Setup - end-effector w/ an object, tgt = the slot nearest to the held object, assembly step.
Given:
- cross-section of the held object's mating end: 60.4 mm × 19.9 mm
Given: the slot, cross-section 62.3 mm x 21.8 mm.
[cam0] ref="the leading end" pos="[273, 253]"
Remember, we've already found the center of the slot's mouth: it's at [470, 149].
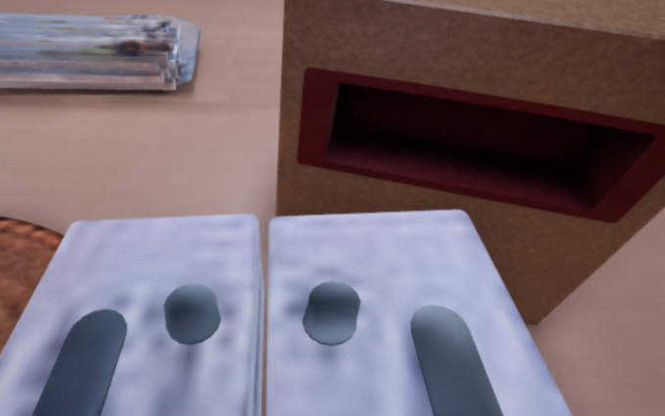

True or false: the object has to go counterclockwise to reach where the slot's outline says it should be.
False.
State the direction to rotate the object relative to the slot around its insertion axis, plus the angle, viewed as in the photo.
clockwise, 4.0°
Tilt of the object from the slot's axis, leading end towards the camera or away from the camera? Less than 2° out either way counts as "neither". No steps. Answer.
Away
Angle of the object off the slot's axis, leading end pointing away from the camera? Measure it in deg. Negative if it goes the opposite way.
4.1
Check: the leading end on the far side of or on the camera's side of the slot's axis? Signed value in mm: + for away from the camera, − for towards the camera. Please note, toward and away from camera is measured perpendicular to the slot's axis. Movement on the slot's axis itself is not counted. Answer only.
-3.7
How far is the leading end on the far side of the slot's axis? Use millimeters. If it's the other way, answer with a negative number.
-3.7
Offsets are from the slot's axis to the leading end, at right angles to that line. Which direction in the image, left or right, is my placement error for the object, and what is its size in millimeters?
Left, 34.4 mm
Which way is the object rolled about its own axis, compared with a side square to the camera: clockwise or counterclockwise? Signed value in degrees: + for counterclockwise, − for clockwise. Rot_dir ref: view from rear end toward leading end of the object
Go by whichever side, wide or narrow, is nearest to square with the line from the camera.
2.1
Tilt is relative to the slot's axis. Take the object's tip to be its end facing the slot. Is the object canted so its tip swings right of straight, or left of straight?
Left
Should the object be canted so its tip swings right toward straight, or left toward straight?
Right
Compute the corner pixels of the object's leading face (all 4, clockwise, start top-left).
[74, 214], [466, 205], [436, 285], [112, 293]
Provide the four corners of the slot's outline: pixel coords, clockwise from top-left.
[335, 80], [660, 134], [591, 211], [323, 161]
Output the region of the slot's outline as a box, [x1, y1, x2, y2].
[323, 80, 660, 211]
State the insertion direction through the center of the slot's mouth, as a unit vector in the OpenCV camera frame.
[0.22, -0.71, 0.66]
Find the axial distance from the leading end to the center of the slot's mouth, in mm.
37.1 mm
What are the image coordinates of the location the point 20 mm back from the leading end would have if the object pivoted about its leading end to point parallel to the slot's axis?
[237, 367]
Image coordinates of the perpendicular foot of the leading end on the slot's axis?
[486, 294]
